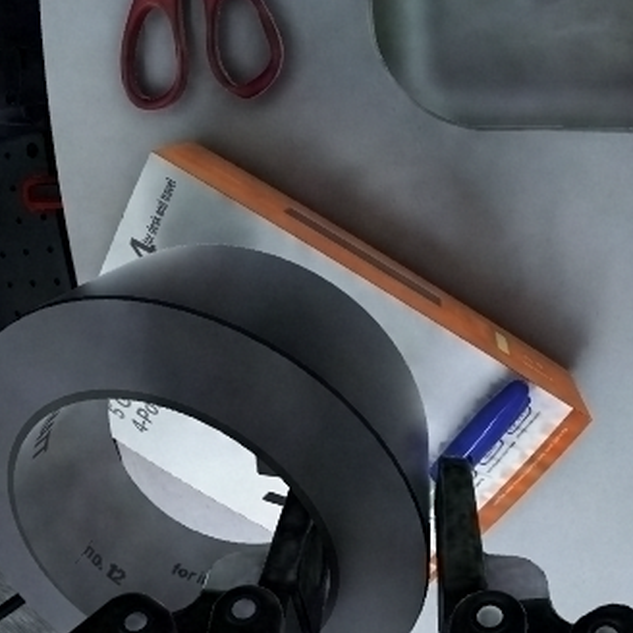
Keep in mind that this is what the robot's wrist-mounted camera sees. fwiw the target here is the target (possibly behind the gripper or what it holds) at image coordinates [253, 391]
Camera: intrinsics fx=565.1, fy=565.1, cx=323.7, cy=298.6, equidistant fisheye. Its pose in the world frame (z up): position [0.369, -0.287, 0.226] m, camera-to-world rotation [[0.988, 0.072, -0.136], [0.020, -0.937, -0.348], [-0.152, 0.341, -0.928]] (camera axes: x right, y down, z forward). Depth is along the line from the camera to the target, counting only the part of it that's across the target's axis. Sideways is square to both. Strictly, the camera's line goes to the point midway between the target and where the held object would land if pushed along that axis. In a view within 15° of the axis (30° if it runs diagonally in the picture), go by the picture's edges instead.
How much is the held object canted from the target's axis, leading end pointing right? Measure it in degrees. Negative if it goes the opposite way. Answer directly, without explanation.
2

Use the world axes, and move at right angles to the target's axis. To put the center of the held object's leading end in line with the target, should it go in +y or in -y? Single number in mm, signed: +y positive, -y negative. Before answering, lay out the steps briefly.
Move right ≈ 0.4 mm, along [0.90, -0.44, 0.00]
Move away from the camera ≈ 16.0 mm, along [-0.44, -0.90, 0.00]
y: 0.4 × -0.44 + 16.0 × -0.9 = -14.6 mm
So: -14.6

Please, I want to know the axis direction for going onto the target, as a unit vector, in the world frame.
[0.00, 0.00, -1.00]

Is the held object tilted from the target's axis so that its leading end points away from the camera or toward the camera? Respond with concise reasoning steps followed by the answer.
If it were straight, the held object would be seen about 39° from end-on
It's seen about 36° from end-on
Its rear end leans 39 - 36 = 3° toward the camera, so its leading end points away from the camera
So: away

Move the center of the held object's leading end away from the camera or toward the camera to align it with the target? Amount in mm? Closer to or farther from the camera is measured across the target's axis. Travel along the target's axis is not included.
away, 16.0 mm

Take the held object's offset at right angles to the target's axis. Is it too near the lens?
Yes

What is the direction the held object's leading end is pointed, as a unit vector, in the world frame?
[0.00, -0.07, -1.00]

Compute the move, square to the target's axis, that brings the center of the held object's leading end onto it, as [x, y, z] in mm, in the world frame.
[-6.7, -14.5, 0.0]

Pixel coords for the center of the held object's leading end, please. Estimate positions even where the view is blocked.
(224, 443)

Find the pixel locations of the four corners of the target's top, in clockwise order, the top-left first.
(150, 149), (514, 369), (339, 566), (53, 399)

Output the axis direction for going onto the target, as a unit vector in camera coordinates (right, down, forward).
[0.15, -0.34, 0.93]

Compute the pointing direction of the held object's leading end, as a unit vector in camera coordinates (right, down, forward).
[0.15, -0.28, 0.95]

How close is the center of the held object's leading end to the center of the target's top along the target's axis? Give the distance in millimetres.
55.7 mm

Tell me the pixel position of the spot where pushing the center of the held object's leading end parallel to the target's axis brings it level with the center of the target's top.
(269, 359)
